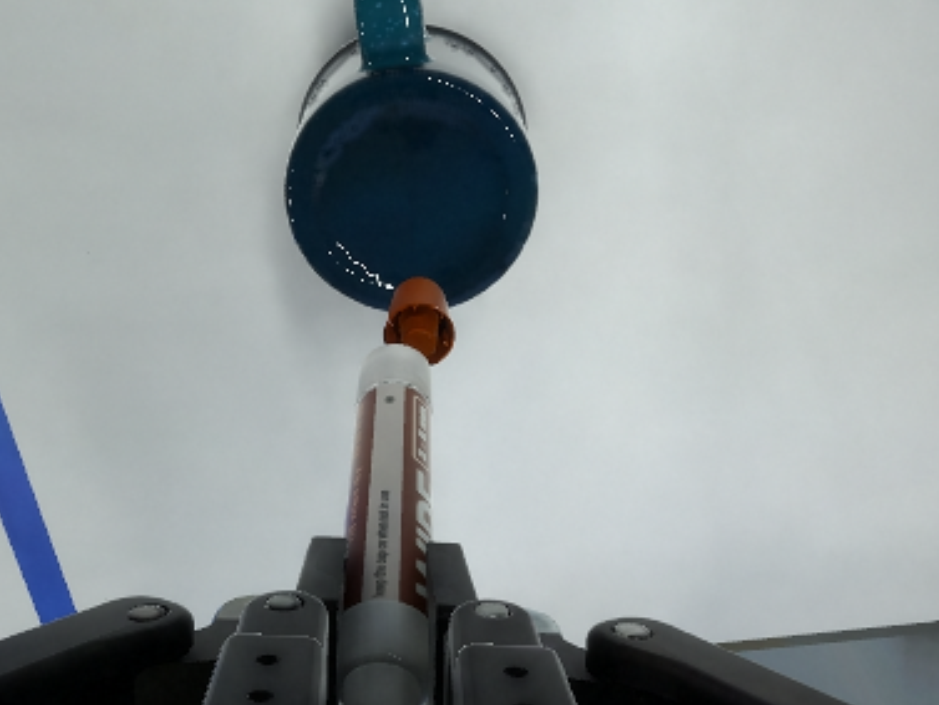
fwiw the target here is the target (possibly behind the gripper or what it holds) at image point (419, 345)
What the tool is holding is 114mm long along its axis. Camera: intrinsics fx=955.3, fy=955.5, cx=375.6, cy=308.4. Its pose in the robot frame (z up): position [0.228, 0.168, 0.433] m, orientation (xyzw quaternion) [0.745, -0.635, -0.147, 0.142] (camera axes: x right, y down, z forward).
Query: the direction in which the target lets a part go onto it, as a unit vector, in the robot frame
[0.00, 0.00, -1.00]

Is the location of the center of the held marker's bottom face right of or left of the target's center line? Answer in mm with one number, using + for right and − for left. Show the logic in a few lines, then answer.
Leading end at (395, 374), target at (419, 345)
Gap along the axis ≈ 10.3 mm
Pushed straight on, it lands at (396, 355)
Its miss has a component of 22.9 px left
Scale that way ≈ 3.93 px/mm
Offset = 22.9 / 3.93 = 5.8 mm
=> -5.8

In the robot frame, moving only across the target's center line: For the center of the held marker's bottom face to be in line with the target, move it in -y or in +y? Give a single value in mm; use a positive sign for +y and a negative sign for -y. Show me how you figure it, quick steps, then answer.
Move right ≈ 5.8 mm, along [0.15, -0.99, 0.00]
Move away from the camera ≈ -3.0 mm, along [-0.99, -0.15, 0.00]
y: 5.8 × -0.99 + -3.0 × -0.15 = -5.3 mm
=> -5.3

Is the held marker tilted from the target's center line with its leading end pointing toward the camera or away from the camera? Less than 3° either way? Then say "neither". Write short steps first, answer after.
Leading end at (395, 374)
50 mm back along its center line: (389, 512)
If it were straight, that would be at (390, 490)
The difference has a component of 22.7 px away from the camera
At about 4.2 px/mm, that's 22.7 / 4.2 = 5.4 mm
Its back end leans asin(5.4 / 50) = 6° that way, so its leading end points toward the camera
=> Toward

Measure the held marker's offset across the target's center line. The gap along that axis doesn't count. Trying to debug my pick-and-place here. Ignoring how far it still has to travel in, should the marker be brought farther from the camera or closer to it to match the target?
Closer

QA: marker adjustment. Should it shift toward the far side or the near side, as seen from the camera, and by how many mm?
Near side, 3.0 mm

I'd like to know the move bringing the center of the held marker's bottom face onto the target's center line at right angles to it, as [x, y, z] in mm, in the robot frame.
[3.8, -5.3, 0.0]

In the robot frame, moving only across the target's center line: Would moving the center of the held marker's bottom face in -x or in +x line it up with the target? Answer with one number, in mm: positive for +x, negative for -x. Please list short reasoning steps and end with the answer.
Move right ≈ 5.8 mm, along [0.15, -0.99, 0.00]
Move away from the camera ≈ -3.0 mm, along [-0.99, -0.15, 0.00]
x: 5.8 × 0.15 + -3.0 × -0.99 = 3.8 mm
=> +3.8

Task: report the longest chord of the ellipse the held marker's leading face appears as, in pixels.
73 px

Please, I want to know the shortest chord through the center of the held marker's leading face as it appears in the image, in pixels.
60 px

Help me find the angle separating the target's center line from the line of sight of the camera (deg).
26°

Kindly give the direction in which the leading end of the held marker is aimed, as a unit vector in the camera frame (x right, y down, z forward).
[0.04, -0.49, 0.87]

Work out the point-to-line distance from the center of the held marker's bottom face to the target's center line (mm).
6.6 mm
